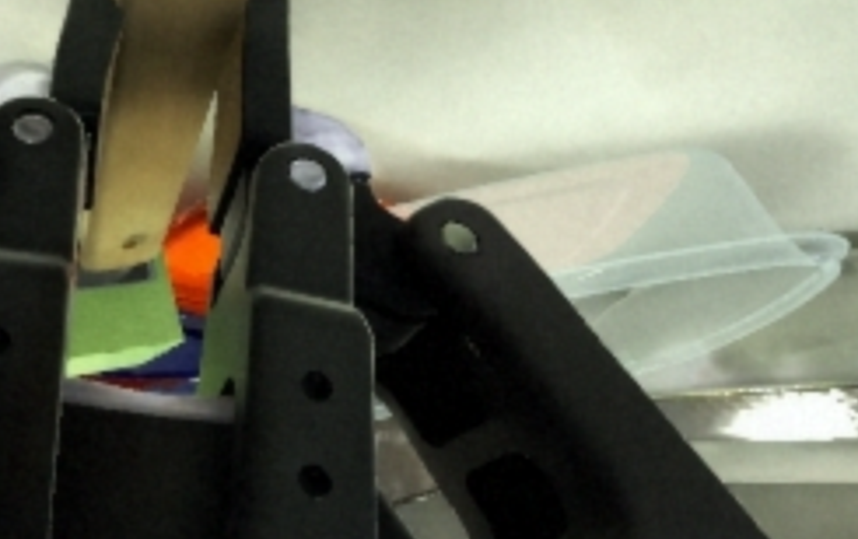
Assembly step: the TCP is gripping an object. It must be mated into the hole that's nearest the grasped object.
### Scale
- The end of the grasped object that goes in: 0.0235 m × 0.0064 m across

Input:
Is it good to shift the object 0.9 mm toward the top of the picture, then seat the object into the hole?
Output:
No. That move goes the wrong way. Tilt the object's back end 11° to the right and 4° toward the bottom of the picture, pivoting on its leading end. Shift the object 0.9 mm toward the bottom of the picture. Then guide it straight in.
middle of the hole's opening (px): x=109, y=271
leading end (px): x=117, y=258
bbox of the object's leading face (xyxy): [82, 245, 151, 272]
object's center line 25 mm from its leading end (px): x=126, y=220
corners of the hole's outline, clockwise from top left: x=67, y=262, x=144, y=254, x=150, y=279, x=72, y=289

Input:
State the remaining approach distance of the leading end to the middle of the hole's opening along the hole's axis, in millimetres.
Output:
Hard to tell at this size: about 0 to 14 mm. A closer look would help.
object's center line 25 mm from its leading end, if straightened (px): x=144, y=228
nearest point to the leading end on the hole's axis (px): x=118, y=261
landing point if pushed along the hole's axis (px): x=108, y=268
